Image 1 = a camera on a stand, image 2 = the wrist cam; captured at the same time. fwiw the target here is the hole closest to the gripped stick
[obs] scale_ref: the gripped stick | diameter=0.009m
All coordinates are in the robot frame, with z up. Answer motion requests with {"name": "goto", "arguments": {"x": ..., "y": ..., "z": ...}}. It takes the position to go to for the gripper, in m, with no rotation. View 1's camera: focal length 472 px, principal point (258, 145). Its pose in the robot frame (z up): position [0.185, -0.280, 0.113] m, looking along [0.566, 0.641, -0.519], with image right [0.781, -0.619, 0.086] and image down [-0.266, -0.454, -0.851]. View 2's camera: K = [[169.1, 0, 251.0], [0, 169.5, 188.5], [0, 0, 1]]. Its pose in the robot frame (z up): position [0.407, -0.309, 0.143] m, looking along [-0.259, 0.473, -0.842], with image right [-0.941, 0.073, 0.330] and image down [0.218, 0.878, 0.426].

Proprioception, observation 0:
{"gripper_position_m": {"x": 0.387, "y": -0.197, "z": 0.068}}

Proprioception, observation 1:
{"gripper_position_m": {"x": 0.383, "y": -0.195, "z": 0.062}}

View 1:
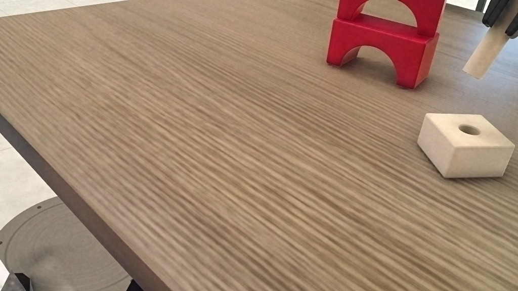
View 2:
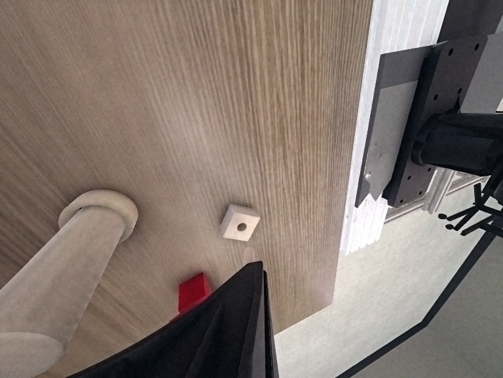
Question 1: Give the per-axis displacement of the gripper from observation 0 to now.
{"x": -0.004, "y": 0.002, "z": -0.006}
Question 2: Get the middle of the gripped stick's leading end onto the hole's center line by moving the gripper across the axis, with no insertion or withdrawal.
{"name": "goto", "arguments": {"x": 0.382, "y": -0.203, "z": 0.062}}
